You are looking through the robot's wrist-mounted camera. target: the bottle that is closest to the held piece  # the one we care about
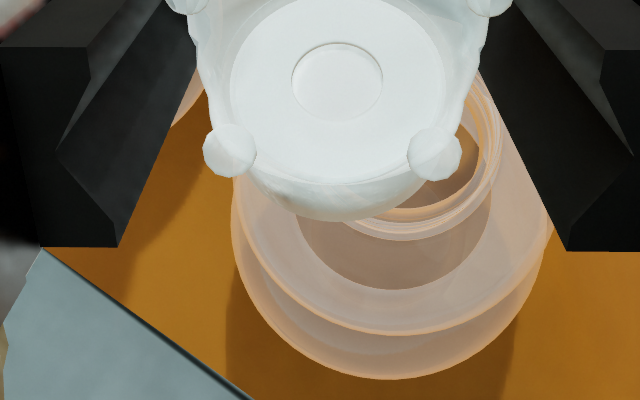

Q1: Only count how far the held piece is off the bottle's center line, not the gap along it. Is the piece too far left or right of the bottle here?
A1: left

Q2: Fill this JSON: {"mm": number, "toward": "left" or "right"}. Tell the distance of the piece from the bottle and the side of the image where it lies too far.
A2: {"mm": 11.8, "toward": "left"}

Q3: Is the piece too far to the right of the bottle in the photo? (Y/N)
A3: N

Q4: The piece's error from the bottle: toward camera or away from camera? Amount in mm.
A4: Toward camera, 1.9 mm.

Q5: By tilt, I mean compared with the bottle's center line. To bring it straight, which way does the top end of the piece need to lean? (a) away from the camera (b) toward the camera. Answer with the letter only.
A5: b

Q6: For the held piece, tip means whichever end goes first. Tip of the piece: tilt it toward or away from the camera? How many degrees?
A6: Away, 10.0°
